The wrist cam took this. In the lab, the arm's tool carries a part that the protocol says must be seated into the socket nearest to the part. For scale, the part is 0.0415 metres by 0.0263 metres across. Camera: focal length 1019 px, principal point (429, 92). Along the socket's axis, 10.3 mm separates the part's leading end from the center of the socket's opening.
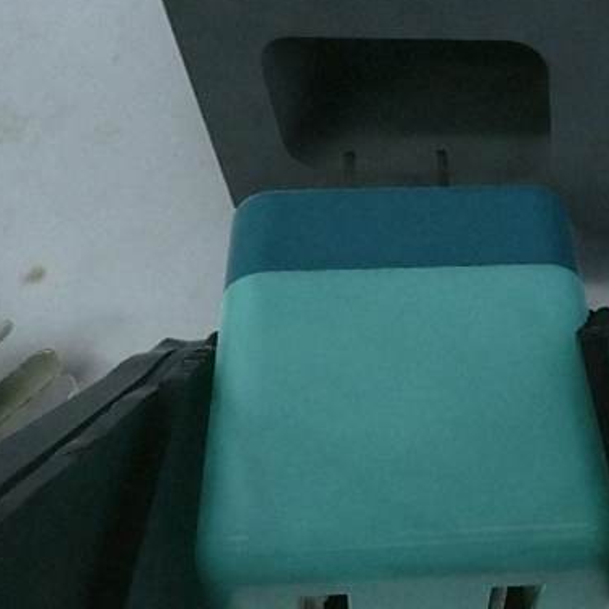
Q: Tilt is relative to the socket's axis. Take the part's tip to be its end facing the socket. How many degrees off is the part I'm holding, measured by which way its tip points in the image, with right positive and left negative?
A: -12.6°

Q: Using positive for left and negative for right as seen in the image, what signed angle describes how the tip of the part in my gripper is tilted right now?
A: 12.6°
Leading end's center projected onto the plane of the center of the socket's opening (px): (408, 109)

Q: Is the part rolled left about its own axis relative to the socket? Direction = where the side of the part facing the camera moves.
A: No

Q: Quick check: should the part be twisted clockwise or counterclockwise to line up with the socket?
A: counterclockwise

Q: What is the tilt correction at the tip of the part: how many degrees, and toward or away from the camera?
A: 2.7° toward the camera

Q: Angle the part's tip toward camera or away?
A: toward
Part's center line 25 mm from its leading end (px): (402, 305)
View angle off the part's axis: 45.9°

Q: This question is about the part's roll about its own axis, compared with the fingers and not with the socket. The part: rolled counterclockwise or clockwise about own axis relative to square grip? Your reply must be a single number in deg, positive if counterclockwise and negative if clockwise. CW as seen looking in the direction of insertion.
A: -8.8
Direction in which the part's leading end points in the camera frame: [-0.06, -0.67, 0.74]
